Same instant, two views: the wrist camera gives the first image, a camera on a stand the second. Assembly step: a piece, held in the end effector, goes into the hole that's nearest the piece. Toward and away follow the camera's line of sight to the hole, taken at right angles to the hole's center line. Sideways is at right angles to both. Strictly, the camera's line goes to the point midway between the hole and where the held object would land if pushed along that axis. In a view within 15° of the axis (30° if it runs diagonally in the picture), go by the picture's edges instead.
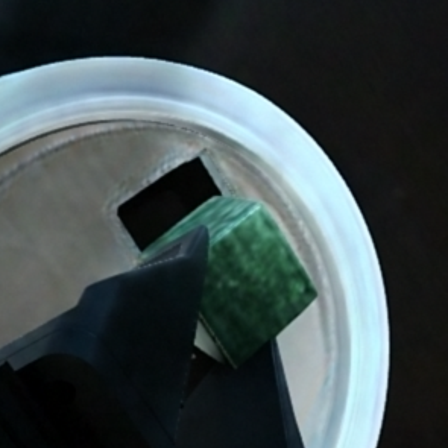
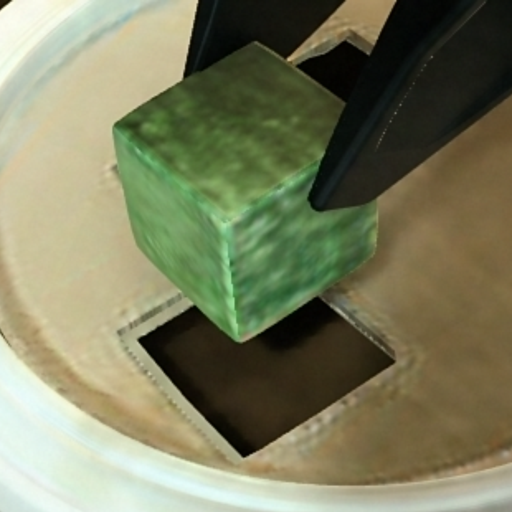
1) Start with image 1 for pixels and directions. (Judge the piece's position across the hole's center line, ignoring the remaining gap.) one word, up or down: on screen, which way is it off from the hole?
down
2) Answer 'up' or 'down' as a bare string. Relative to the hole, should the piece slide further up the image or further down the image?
up
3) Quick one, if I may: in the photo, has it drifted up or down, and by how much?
Down, 10 mm
